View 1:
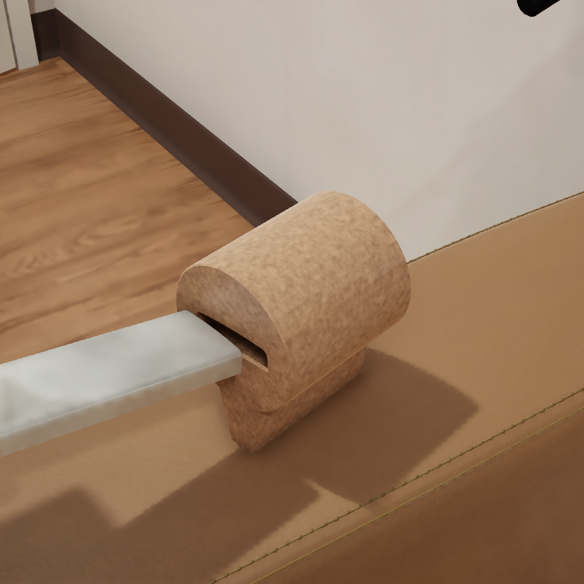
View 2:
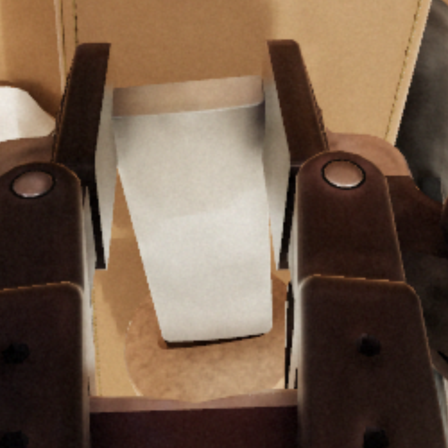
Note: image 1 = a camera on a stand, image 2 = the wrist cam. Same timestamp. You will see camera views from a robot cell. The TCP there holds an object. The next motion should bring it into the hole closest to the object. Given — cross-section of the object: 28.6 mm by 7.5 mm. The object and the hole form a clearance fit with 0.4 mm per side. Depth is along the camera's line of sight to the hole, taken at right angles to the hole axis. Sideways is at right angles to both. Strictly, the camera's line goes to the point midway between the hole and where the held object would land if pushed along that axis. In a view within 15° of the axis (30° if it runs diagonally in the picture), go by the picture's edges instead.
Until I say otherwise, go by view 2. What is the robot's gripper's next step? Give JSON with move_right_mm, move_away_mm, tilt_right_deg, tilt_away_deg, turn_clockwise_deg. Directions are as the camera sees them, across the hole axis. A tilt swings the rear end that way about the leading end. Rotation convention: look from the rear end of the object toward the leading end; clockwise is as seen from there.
{"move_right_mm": -1.7, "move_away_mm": 2.7, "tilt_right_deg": -4, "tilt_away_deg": 13, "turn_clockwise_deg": 1}
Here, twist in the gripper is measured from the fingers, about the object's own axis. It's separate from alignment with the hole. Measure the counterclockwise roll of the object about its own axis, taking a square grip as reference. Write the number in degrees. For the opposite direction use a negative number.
1.2
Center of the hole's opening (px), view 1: [231, 339]
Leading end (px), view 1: [212, 338]
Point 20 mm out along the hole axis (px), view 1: [178, 374]
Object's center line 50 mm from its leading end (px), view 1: [54, 388]
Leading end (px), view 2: [217, 325]
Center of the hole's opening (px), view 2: [211, 331]
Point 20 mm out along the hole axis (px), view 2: [196, 282]
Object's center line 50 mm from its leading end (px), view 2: [201, 220]
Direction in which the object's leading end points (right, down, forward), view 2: [0.07, 0.72, 0.69]
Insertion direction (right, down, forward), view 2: [0.20, 0.83, 0.53]
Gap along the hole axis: 0.0048 m
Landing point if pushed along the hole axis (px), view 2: [220, 337]
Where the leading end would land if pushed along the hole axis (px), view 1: [225, 330]
